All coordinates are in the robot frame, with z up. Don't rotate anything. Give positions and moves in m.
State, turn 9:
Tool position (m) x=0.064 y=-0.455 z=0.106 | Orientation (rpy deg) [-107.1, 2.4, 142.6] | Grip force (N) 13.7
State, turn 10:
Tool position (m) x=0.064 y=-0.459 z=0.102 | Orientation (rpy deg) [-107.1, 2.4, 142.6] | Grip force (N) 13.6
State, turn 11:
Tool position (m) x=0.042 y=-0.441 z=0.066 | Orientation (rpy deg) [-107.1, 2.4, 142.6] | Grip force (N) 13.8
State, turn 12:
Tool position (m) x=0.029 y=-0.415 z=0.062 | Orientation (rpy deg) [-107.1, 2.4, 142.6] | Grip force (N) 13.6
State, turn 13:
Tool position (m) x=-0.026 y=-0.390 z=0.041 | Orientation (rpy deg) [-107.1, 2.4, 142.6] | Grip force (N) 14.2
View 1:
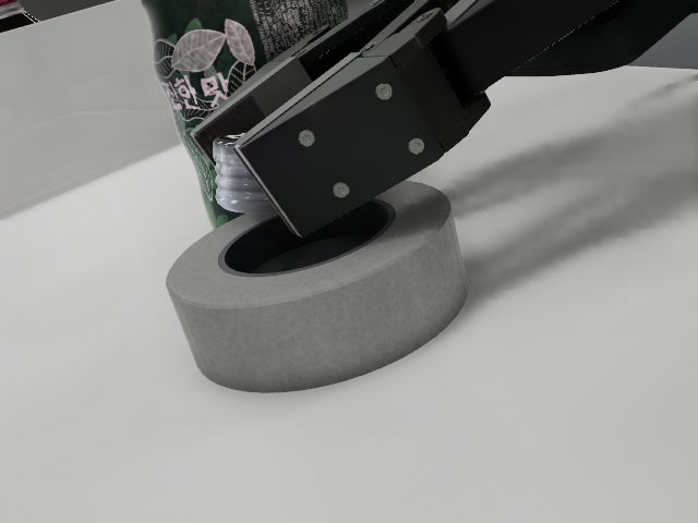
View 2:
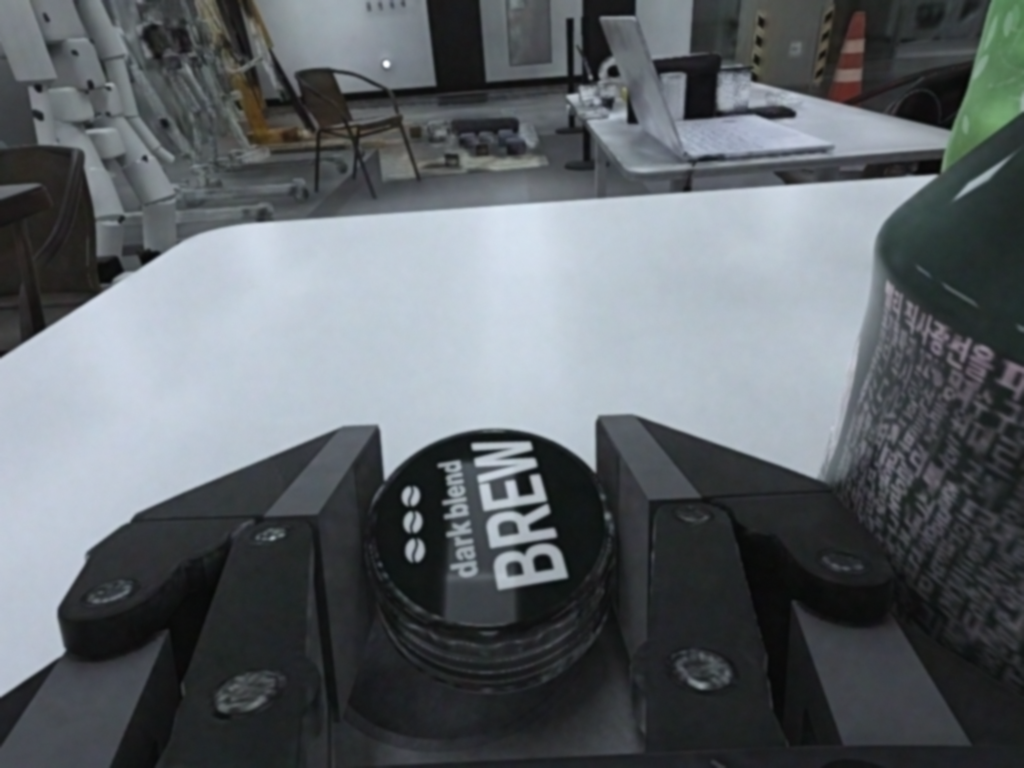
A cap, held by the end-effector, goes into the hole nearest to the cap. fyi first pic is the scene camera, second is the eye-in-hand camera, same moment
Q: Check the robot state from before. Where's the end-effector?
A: x=-0.026 y=-0.390 z=0.041

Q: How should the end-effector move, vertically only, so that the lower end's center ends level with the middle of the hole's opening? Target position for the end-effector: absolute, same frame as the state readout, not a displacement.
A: x=-0.026 y=-0.390 z=0.033

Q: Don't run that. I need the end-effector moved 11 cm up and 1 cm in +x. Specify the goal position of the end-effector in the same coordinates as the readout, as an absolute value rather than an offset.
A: x=-0.016 y=-0.390 z=0.151
